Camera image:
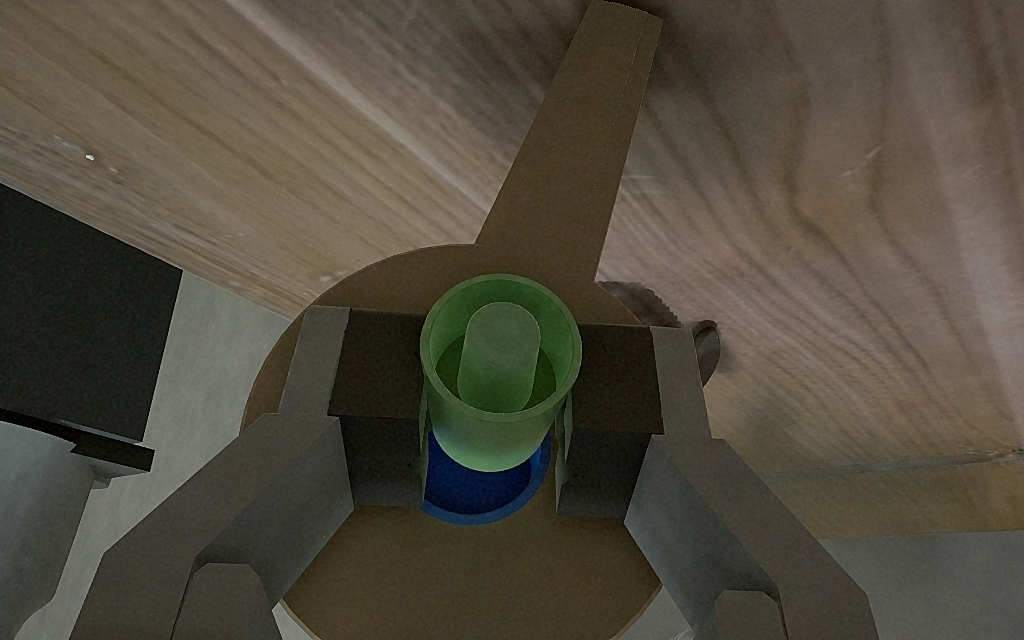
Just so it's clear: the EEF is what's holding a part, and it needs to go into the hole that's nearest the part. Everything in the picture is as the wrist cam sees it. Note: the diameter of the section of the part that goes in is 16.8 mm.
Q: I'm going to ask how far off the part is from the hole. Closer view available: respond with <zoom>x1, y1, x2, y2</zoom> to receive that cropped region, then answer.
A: <zoom>370, 300, 670, 600</zoom>
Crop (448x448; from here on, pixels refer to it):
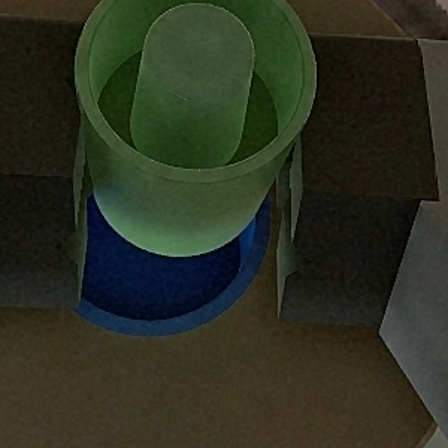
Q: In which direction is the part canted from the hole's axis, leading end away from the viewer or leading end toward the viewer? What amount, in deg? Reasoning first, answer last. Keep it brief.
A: Leading end at (178, 170)
20 mm back along its center line: (193, 87)
If it were straight, that would be at (189, 90)
The difference has a component of 4.0 px away from the viewer
At about 12.59 px/mm, that's 4.0 / 12.59 = 0.3 mm
Its rear end leans asin(0.3 / 20) = 1° that way, so its leading end points toward the viewer
Answer: toward, 1°
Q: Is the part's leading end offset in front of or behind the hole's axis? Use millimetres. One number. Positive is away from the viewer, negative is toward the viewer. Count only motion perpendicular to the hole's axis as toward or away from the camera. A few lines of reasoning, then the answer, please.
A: Leading end at (178, 170), hole at (150, 213)
Gap along the axis ≈ 9.2 mm
Pushed straight in, it lands at (174, 198)
Its miss has a component of 17.2 px away from the viewer
Scale that way ≈ 10.17 px/mm
Offset = 17.2 / 10.17 = 1.7 mm
Answer: 1.7
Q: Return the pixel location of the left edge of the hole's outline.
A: (44, 203)
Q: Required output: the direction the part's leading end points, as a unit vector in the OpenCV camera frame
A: [-0.08, 0.42, 0.91]
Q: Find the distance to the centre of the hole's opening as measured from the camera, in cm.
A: 11.7 cm
